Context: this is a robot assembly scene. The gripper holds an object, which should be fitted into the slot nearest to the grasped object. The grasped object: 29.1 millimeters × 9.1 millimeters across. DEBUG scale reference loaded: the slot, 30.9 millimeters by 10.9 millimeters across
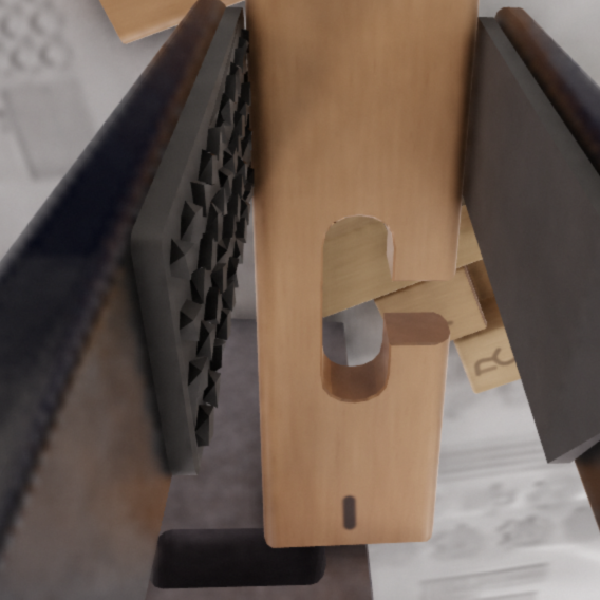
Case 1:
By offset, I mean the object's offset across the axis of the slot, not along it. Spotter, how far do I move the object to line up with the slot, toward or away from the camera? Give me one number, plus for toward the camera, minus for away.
+1.0 mm
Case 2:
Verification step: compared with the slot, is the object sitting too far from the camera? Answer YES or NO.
YES
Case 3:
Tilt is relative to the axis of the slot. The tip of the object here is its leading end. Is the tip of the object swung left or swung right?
It's swung right.
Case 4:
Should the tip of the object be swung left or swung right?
It should be swung left.
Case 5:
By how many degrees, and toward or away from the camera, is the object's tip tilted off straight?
7 degrees, toward the camera.
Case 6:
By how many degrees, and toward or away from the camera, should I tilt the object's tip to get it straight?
7 degrees, away from the camera.
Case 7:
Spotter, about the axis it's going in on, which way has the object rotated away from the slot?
Clockwise
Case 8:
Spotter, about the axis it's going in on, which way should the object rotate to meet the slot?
Counterclockwise
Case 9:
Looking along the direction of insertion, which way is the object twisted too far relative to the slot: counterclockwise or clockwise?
clockwise
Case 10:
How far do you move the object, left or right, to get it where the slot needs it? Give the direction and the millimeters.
18.4 mm left
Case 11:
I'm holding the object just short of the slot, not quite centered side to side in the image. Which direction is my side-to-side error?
Rightward.
